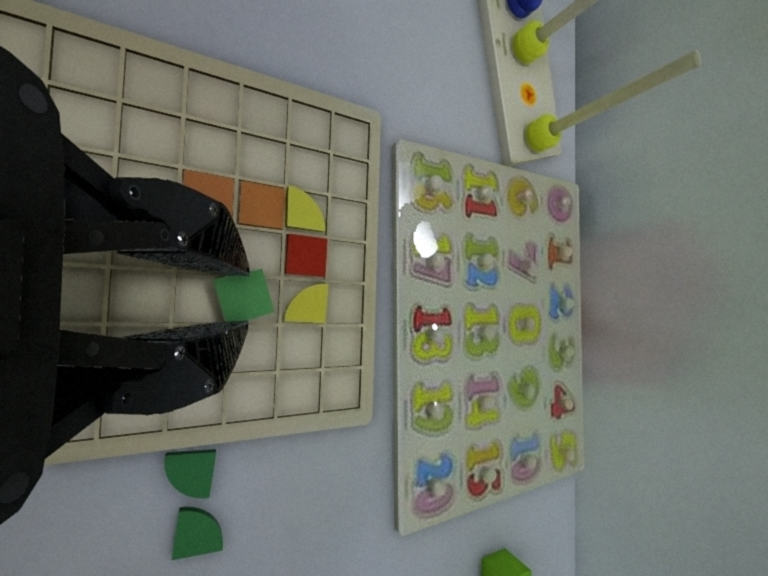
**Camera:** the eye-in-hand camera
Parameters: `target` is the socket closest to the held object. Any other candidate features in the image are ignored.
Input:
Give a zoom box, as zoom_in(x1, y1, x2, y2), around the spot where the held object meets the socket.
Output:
zoom_in(160, 210, 320, 370)
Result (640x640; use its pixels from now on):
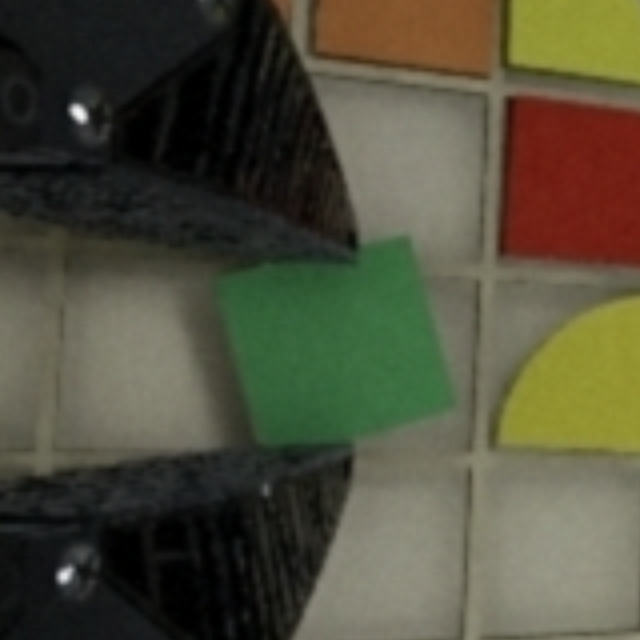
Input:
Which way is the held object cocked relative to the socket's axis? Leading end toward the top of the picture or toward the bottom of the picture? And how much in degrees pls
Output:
Hard to tell from this view: probably between 17.0° up and 14.0° down. A closer look or another angle would help.
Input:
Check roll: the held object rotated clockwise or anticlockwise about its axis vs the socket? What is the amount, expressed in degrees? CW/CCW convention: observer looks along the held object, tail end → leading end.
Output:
Anticlockwise, 18.0°
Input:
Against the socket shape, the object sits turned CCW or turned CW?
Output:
CCW
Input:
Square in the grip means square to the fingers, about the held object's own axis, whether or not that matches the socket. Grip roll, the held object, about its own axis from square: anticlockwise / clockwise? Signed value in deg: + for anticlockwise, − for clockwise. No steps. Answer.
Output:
16.3
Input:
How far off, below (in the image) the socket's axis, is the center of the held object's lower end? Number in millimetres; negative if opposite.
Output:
-2.5
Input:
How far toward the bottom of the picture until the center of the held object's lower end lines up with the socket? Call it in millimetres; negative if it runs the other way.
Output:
2.5
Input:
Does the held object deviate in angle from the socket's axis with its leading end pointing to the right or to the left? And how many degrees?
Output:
Hard to tell from this view: somewhere between 17.0° left and 12.0° right. I'd look again from closer, or from another side.
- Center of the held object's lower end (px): (334, 346)
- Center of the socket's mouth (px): (385, 362)
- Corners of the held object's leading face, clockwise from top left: (208, 279), (400, 236), (448, 408), (263, 463)
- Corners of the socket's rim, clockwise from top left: (293, 266), (482, 278), (473, 453), (282, 452)
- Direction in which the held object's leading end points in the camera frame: [-0.55, 0.04, 0.83]
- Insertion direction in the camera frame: [-0.46, 0.02, 0.89]
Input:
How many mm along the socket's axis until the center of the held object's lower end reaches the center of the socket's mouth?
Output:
Hard to tell when looking along the axis: roughly 0 to 20 mm. A side view would help.
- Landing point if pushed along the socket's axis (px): (325, 346)
